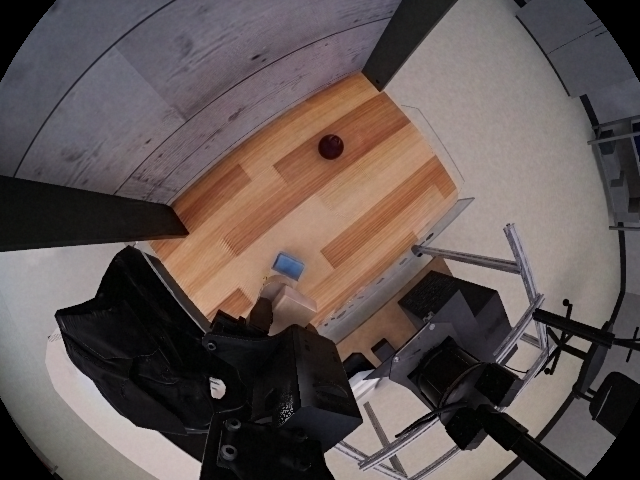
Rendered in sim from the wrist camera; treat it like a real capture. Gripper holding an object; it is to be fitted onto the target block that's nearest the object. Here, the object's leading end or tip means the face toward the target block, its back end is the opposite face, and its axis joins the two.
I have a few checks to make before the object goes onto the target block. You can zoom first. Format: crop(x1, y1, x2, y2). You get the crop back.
crop(220, 270, 340, 390)
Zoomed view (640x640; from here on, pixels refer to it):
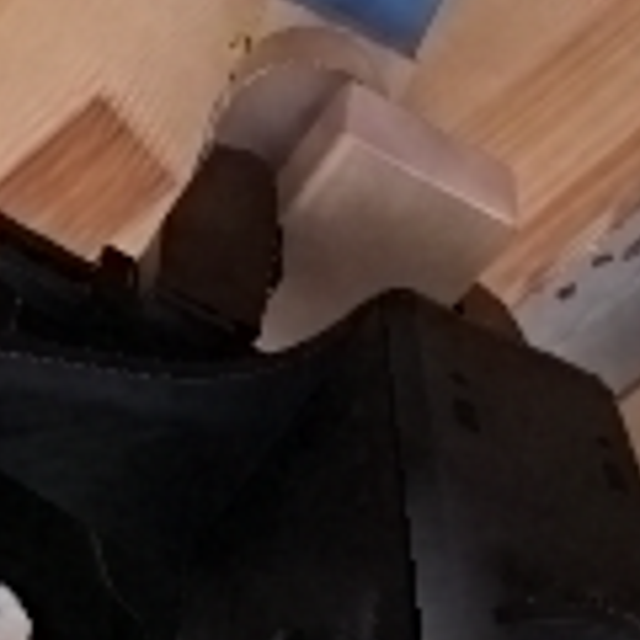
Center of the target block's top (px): (304, 150)
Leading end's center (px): (326, 257)
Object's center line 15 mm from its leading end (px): (318, 322)
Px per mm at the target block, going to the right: 6.3

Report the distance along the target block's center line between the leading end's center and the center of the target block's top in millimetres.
Can't tell exactly at this size: roughly 0 to 21 mm. A closer look would help.
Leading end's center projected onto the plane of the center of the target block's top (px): (327, 230)

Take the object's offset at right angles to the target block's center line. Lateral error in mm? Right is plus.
4.6 mm

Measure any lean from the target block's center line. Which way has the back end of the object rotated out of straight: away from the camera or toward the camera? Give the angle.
Away from the camera, 18°

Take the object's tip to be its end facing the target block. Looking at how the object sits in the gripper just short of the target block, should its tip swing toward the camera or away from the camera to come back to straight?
Its tip should swing 18° away from the camera.

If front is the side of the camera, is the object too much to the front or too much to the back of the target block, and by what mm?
Too much to the back, 13.3 mm.

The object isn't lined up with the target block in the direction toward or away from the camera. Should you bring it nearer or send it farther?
Nearer

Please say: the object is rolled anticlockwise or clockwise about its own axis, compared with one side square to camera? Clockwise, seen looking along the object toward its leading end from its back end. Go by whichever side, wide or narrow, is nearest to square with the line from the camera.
Clockwise
